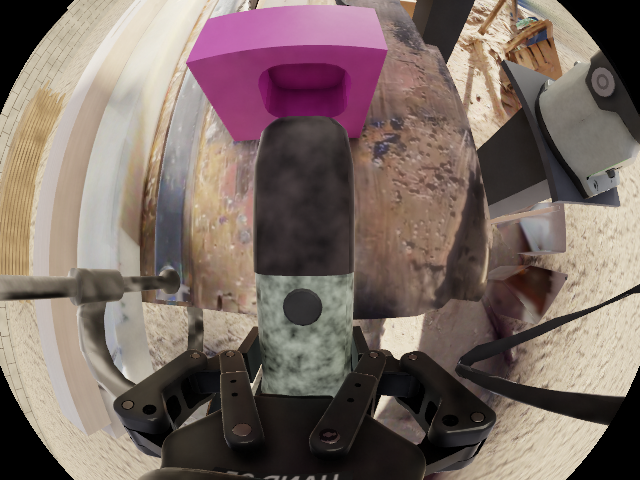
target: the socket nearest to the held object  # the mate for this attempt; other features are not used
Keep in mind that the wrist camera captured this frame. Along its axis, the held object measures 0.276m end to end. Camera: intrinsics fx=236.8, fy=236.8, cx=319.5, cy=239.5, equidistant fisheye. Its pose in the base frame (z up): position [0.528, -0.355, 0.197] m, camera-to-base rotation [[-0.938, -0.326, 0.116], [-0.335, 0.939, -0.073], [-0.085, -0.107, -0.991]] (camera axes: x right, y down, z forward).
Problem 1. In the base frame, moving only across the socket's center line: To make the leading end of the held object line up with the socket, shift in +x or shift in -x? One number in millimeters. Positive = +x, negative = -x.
0.8

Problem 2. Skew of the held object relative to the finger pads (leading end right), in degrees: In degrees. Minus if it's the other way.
1

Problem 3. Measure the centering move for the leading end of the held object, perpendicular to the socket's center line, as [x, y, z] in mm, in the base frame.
[0.8, 0.3, -0.7]

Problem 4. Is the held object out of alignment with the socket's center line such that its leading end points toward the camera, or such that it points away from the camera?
Toward

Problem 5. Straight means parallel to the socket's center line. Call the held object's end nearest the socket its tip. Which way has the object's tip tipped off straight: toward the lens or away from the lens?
Toward the lens, by 8°.

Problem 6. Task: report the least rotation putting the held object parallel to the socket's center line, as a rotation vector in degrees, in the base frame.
[7, 3, 1]
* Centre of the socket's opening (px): [305, 94]
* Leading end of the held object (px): [305, 131]
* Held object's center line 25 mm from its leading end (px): [304, 167]
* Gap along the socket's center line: 32.6 mm
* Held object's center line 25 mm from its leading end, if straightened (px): [304, 165]
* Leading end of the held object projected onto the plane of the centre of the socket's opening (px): [306, 94]
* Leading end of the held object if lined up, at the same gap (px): [304, 131]
